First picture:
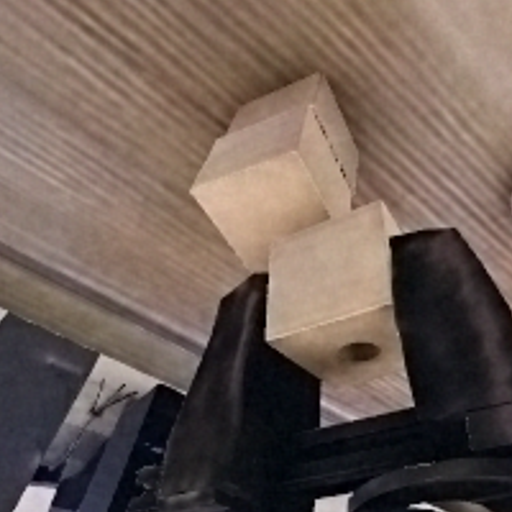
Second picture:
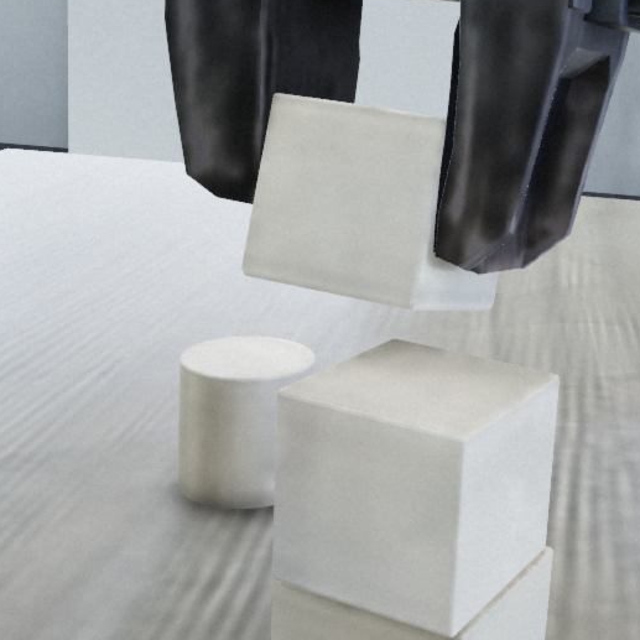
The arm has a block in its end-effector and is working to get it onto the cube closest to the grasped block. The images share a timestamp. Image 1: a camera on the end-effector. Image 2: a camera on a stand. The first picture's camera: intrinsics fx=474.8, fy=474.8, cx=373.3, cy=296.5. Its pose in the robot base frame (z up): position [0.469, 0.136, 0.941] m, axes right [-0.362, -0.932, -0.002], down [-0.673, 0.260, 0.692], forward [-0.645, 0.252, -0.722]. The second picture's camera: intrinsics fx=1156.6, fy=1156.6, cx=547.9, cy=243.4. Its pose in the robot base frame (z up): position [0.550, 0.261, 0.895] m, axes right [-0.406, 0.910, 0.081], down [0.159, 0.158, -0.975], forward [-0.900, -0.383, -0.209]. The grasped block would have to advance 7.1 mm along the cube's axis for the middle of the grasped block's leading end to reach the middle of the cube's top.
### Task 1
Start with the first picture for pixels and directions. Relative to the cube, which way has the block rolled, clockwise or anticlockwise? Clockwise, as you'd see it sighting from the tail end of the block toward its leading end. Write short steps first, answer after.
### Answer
Across its leading end, its midline runs from x=301, y=273 to x=405, y=236
Matched to the cube, that would run from x=300, y=271 to x=407, y=239
So it's rolled about 3° anticlockwise
=> Anticlockwise
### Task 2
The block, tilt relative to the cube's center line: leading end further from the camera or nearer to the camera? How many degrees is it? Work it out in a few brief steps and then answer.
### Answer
If it were straight, the block would be seen about 39° from end-on
It's seen about 51° from end-on
Its tail end leans 51 - 39 = 12° further from the camera, so its leading end points nearer to the camera
=> Nearer, 12 degrees
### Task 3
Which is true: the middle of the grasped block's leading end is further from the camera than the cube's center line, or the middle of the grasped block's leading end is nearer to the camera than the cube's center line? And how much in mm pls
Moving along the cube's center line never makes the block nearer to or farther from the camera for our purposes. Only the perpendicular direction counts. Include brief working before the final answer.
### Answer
The first picture: leading end at x=351, y=255, cube at x=272, y=221
The second picture: leading end at x=372, y=294, cube at x=425, y=380
Let g be the gap along the axis, d the offset away from the first picture's camera, and s the offset to the right in the first picture
s ≈ 20.9 mm
In the first picture it looks 2.5 mm out along the axis: 0.6 g + 0.8 d - 0.11 s = 2.5
In the second picture it looks 12.9 mm out along the axis: 0.94 g + 0.15 d + 0.29 s = 12.9
Solving: g = 7.2 mm, d = 0.6 mm
=> Further, 0.6 mm
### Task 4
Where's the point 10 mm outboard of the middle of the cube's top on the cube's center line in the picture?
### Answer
x=266, y=245
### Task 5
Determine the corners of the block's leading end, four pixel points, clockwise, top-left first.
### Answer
x=267, y=239, x=381, y=196, x=426, y=270, x=329, y=300
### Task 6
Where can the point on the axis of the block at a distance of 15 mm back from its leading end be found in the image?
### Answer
x=355, y=305
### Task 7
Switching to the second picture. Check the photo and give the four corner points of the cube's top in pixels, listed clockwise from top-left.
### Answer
x=273, y=388, x=392, y=336, x=563, y=373, x=466, y=437
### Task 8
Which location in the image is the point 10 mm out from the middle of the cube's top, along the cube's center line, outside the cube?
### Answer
x=429, y=312
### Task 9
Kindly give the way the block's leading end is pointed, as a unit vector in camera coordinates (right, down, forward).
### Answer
[-0.18, 0.98, 0.00]
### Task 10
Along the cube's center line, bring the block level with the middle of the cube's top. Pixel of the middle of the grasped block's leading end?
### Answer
x=370, y=338
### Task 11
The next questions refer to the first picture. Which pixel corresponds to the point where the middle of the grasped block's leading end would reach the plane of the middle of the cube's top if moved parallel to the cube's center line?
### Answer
x=352, y=238
